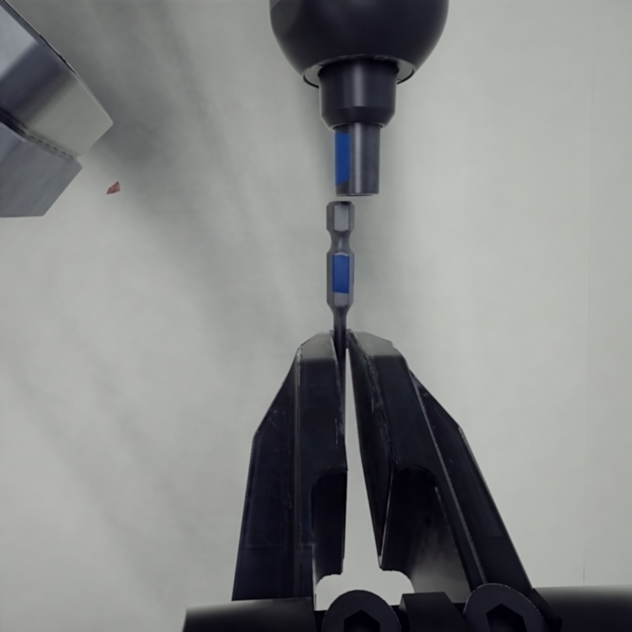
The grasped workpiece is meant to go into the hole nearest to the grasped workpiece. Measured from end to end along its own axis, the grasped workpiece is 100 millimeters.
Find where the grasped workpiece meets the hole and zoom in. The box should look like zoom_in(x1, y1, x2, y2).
zoom_in(270, 130, 430, 290)
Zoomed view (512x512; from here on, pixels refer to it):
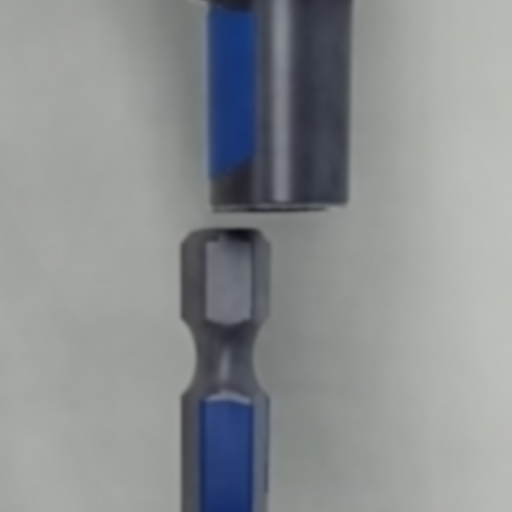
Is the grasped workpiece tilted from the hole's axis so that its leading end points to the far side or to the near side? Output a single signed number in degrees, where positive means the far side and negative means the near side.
1
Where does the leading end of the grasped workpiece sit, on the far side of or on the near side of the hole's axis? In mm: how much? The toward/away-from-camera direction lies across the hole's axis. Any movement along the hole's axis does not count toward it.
Can't tell exactly from this view: somewhere between 6.0 mm to the near side and 8.0 mm to the far side. I'd look again from closer, or from another side.
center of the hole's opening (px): (278,210)
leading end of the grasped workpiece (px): (225,228)
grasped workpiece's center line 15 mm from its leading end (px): (224,424)
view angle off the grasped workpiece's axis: 88 degrees
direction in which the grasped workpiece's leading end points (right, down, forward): [-0.01, -0.97, -0.24]
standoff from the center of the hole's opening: 1.1 mm
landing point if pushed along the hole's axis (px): (225,213)
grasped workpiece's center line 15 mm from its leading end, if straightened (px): (225,423)
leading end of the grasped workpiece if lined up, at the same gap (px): (278,226)
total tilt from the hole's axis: 1 degree
